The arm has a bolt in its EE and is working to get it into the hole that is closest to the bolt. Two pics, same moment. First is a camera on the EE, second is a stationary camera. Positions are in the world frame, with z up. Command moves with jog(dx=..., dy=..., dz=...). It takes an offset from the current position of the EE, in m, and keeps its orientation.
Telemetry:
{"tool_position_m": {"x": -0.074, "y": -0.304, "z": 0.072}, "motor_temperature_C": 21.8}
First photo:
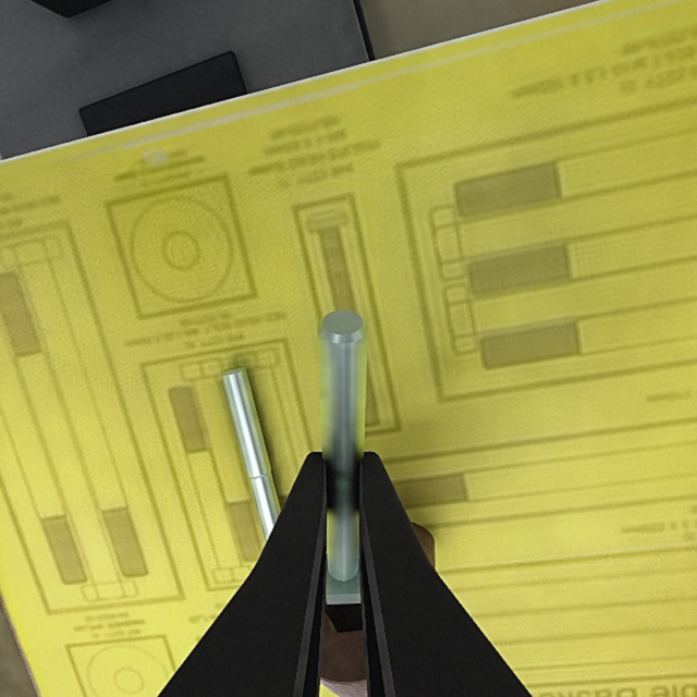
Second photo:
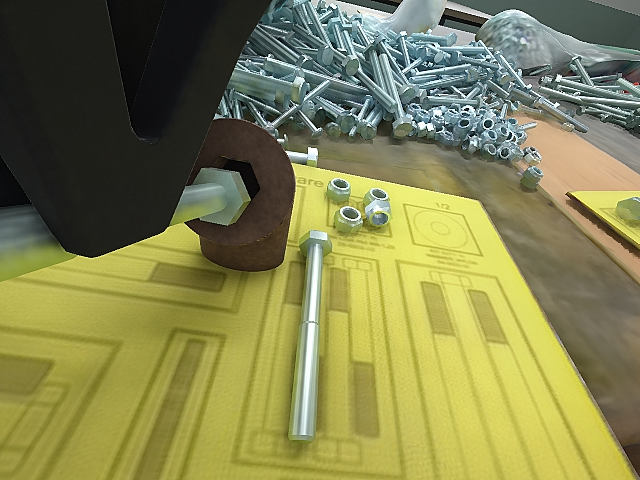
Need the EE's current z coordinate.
0.072 m
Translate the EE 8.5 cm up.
jog(dx=0.000, dy=0.000, dz=0.085)
